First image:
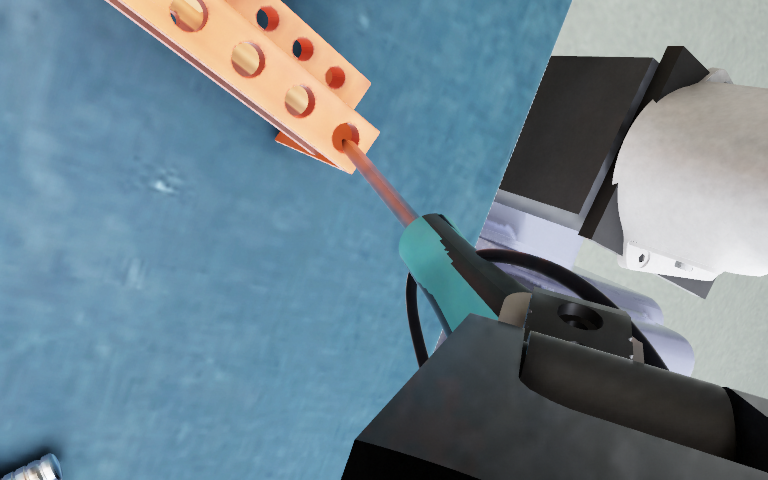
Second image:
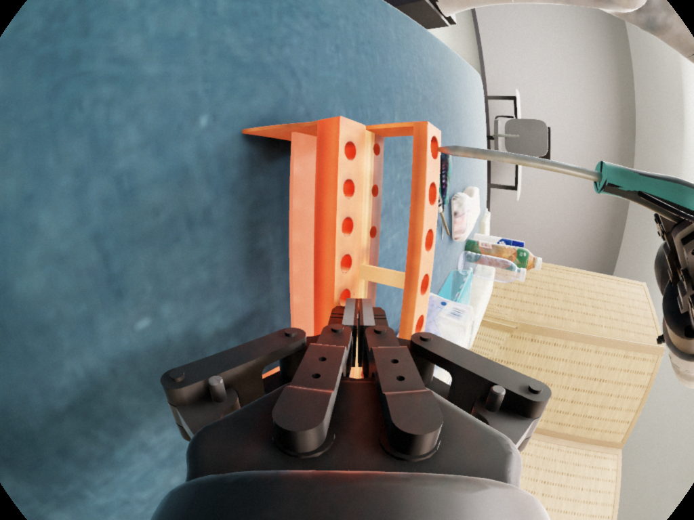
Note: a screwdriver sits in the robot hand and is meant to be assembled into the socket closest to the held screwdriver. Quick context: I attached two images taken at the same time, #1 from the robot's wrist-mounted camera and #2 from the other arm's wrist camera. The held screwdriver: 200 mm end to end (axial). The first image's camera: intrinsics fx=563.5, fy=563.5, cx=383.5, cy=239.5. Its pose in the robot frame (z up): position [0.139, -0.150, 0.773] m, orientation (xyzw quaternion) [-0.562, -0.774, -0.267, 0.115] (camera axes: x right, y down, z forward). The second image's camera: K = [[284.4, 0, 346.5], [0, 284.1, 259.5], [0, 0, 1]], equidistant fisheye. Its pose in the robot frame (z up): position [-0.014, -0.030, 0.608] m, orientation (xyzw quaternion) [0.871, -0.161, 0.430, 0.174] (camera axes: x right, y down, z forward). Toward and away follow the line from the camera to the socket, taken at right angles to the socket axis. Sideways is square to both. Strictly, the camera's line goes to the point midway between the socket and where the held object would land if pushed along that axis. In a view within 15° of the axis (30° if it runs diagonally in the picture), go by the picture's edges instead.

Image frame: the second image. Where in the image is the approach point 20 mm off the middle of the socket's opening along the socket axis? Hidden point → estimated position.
(471, 148)
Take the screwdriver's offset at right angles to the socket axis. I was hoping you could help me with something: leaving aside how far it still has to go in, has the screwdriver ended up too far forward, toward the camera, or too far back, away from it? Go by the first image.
forward
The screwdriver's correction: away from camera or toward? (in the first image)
Away from the camera.
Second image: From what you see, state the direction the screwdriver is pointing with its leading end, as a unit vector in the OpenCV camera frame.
[-0.92, -0.16, 0.37]
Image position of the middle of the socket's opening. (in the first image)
(346, 138)
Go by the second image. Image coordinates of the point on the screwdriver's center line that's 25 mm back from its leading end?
(483, 154)
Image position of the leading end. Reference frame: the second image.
(437, 149)
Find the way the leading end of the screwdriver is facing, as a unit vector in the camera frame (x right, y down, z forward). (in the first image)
[-0.31, -0.45, 0.84]
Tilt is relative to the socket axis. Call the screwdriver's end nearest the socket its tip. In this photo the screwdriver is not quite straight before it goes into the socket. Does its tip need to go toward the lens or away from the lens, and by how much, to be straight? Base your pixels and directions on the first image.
Toward the lens, 6°
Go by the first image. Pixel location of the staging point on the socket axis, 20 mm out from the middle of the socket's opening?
(367, 145)
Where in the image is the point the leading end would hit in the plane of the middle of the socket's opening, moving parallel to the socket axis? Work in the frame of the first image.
(343, 140)
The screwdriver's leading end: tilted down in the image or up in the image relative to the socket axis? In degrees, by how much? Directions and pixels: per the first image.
12° up
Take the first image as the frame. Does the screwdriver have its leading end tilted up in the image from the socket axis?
Yes
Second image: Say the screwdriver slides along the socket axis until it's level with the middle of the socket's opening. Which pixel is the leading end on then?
(435, 149)
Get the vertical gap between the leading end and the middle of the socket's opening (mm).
0.8
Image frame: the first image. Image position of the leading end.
(343, 141)
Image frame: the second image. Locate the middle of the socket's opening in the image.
(434, 147)
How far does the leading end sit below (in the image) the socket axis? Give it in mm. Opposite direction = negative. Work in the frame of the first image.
+1.4
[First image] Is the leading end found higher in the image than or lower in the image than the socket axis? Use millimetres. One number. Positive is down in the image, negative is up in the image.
+1.4
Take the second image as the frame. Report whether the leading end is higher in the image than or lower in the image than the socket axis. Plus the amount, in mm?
0.8 mm lower
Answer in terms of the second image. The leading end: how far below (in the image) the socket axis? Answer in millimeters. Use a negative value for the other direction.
+0.8
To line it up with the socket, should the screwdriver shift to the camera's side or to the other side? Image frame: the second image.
the camera's side
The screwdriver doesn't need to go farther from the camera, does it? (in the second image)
No, it doesn't.
